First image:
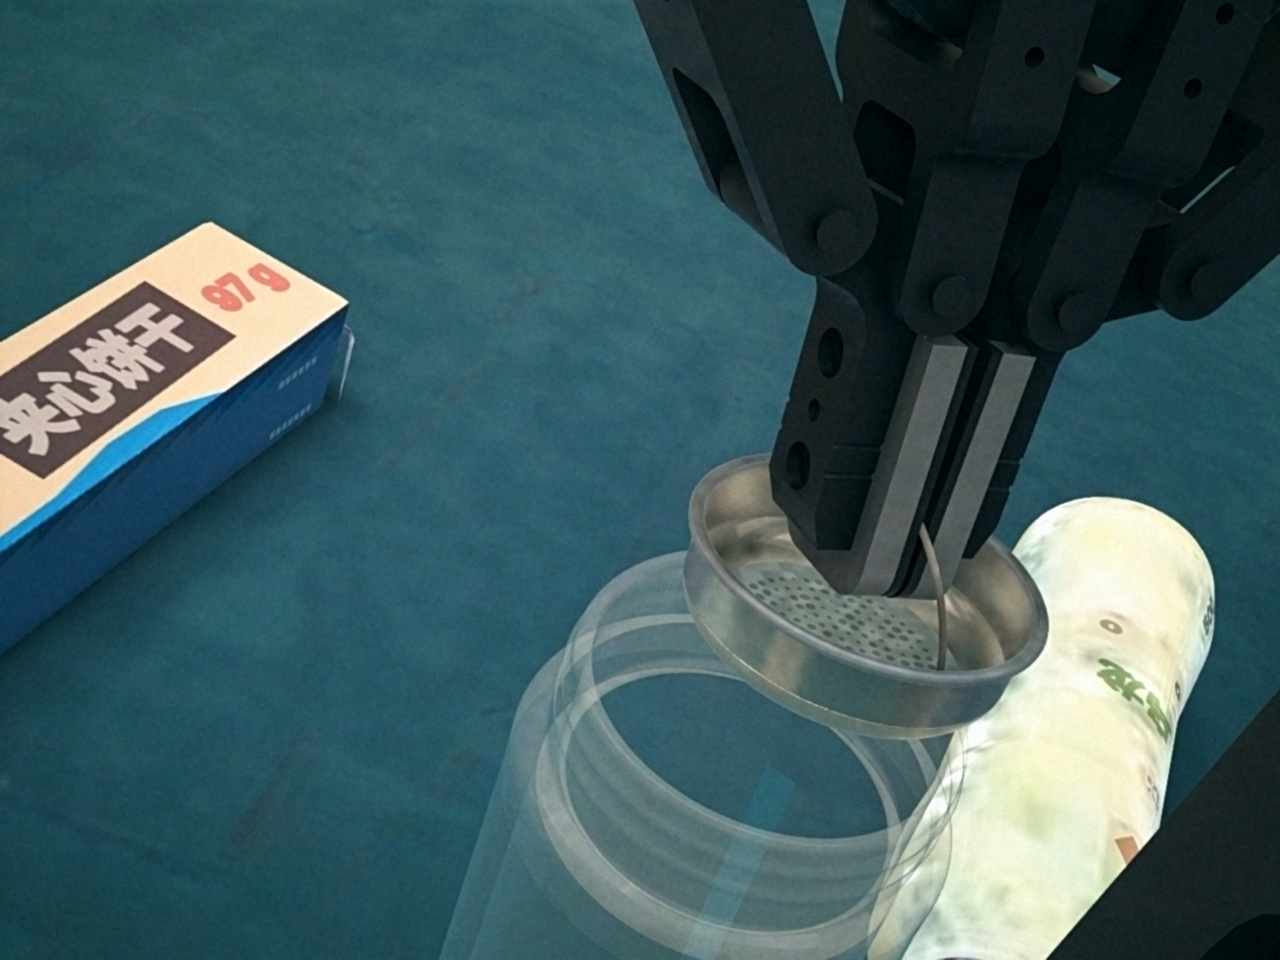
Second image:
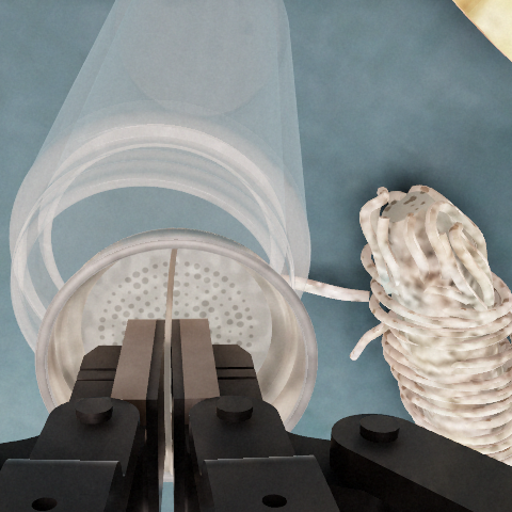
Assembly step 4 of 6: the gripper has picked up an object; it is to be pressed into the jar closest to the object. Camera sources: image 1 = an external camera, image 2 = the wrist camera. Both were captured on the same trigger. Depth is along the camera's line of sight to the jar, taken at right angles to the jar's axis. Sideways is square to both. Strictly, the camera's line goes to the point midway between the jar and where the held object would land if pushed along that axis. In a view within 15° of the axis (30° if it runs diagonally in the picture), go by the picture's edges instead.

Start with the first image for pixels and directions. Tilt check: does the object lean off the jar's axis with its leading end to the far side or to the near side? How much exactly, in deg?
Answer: Near side, 9°

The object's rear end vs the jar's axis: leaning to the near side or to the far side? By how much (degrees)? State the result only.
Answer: Far side, 9°

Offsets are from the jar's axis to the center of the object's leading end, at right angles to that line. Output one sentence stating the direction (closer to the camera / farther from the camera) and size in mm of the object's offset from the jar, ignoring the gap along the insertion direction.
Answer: The object is 3.5 mm farther from the camera.

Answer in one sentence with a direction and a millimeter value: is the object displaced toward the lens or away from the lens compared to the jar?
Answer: It is displaced 3.5 mm away from the lens.

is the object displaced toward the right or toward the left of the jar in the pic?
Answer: toward the right

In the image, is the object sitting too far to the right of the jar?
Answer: Yes
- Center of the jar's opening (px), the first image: x=775, y=686
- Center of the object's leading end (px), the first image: x=833, y=645
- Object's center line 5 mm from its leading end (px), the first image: x=845, y=617
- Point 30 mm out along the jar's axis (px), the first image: x=843, y=530
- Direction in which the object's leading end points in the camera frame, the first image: [-0.29, 0.82, 0.49]
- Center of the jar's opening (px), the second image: x=150, y=305
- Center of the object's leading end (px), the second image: x=176, y=331
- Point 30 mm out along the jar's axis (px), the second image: x=133, y=398
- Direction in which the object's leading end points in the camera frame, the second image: [-0.03, -0.47, 0.88]
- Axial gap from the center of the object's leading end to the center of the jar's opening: 0.84 cm
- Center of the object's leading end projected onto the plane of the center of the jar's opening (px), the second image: x=179, y=308
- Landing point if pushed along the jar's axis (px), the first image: x=814, y=686

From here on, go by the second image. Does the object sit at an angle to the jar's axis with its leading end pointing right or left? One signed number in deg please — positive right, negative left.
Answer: -4

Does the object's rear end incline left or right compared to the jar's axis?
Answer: Right
